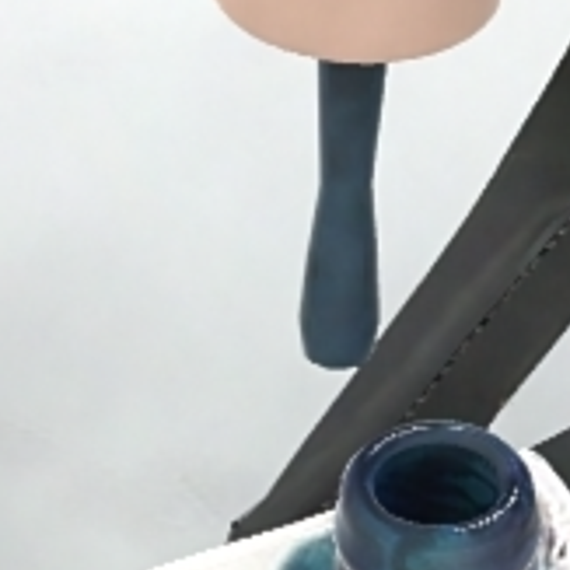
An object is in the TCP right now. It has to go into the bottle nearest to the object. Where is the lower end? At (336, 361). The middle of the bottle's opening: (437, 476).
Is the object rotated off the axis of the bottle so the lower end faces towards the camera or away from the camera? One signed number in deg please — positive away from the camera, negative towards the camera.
-1.1
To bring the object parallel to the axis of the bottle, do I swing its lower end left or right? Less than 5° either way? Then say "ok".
ok
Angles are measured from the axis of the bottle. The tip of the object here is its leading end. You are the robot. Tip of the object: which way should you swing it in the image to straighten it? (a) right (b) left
a
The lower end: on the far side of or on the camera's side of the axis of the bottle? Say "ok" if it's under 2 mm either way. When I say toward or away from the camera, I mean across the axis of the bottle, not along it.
far side
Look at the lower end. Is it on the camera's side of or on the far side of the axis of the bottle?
far side
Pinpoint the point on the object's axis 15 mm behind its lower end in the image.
(347, 147)
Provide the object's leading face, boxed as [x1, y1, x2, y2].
[299, 339, 374, 384]
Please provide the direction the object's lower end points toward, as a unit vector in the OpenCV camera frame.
[-0.06, 0.80, 0.60]
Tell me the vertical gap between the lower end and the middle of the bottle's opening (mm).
5.2
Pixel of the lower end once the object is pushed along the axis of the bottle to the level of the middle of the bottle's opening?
(338, 428)
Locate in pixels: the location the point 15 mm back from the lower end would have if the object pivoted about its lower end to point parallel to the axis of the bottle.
(330, 149)
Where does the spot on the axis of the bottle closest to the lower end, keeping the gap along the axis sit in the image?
(437, 409)
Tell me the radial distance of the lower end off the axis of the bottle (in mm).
7.4
